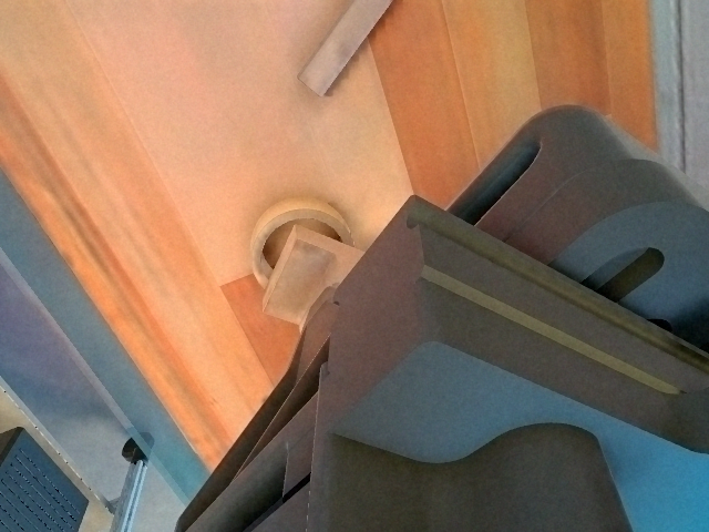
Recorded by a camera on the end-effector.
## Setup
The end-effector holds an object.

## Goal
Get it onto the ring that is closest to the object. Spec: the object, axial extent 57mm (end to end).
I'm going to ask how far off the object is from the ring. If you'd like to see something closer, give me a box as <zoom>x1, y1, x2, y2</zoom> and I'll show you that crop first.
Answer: <zoom>140, 160, 390, 410</zoom>
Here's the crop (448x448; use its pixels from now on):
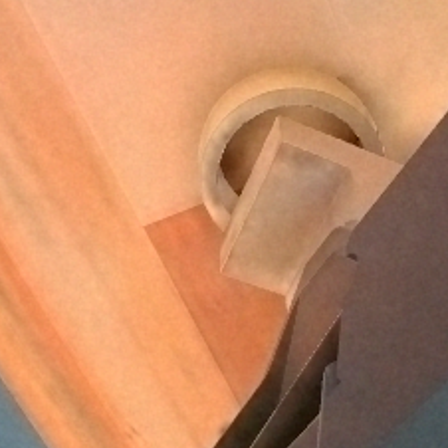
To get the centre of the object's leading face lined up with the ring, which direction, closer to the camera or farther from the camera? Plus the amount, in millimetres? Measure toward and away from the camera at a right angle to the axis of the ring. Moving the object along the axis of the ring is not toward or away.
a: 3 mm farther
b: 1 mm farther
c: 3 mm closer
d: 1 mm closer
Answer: d
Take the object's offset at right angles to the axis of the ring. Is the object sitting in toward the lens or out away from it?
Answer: out
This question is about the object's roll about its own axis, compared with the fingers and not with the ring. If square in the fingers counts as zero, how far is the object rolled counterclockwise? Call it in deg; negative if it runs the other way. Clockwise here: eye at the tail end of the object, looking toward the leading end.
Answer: +3
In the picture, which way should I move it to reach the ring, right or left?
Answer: left
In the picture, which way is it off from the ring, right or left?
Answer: right
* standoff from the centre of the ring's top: 12 mm
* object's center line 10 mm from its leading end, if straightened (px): (318, 224)
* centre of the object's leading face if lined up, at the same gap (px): (299, 200)
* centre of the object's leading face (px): (313, 202)
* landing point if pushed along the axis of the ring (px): (308, 179)
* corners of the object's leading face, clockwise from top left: (277, 113), (407, 166), (346, 283), (219, 239)
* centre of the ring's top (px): (294, 177)
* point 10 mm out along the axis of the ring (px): (298, 196)
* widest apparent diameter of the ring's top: 188 px
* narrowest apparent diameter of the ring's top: 171 px
